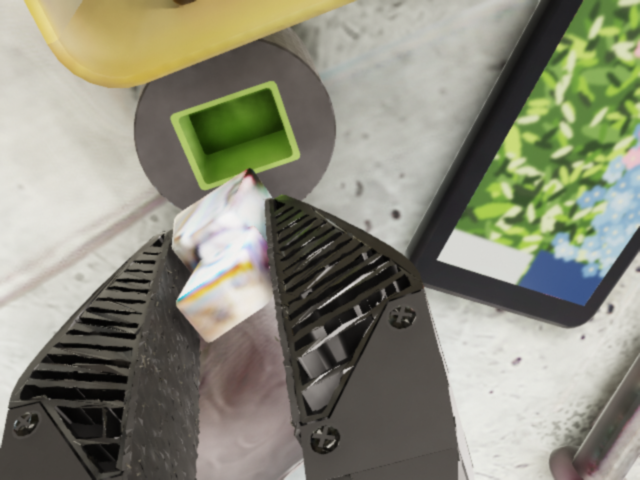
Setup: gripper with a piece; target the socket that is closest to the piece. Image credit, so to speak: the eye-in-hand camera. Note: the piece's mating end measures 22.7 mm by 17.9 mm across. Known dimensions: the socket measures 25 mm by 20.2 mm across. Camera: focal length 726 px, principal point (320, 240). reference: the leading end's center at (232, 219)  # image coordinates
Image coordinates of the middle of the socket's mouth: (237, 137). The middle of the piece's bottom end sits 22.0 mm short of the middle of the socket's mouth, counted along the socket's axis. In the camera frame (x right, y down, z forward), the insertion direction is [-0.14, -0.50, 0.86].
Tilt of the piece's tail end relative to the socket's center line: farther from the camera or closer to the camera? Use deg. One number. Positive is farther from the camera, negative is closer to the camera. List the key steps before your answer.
If it were straight, the piece would be seen about 28° from end-on
It's seen about 21° from end-on
Its tail end leans 28 - 21 = 7° closer to the camera, so its leading end points farther from the camera
=> -7
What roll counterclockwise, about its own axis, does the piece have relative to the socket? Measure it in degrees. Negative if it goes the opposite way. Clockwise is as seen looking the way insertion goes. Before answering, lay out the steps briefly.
Across its leading end, its midline runs from (195, 243) to (270, 194)
Matched to the socket, that would run from (190, 234) to (275, 203)
So it's rolled about 14° counterclockwise
=> +14
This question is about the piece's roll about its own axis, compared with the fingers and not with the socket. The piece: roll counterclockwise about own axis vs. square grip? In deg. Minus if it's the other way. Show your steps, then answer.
Across its leading end, its midline runs from (195, 243) to (270, 194)
Square in the fingers, that would run from (190, 234) to (275, 203)
So it's rolled about 14° counterclockwise
=> +14
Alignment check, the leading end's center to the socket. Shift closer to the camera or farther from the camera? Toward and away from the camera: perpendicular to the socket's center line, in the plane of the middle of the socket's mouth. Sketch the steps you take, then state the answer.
Leading end at (232, 219), socket at (237, 137)
Gap along the axis ≈ 22.0 mm
Pushed straight in, it lands at (229, 180)
Its miss has a component of 42.3 px farther from the camera
Scale that way ≈ 3.47 px/mm
Offset = 42.3 / 3.47 = 12.2 mm
=> closer
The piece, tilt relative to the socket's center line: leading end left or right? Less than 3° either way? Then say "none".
none
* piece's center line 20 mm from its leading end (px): (237, 251)
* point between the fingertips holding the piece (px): (229, 223)
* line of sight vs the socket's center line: 22°
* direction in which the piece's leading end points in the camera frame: [-0.16, -0.38, 0.91]
